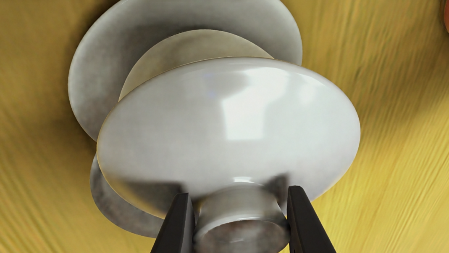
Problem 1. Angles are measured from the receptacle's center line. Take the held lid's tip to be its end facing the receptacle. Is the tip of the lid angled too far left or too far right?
Too far right
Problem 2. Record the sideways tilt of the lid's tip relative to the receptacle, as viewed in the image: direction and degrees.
Right, 13°
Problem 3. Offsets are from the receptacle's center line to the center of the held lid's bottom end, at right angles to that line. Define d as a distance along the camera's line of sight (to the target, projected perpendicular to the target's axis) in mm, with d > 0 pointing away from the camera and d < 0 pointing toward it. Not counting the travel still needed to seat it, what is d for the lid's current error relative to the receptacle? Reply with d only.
-19.8
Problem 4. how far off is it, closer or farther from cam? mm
closer, 19.8 mm
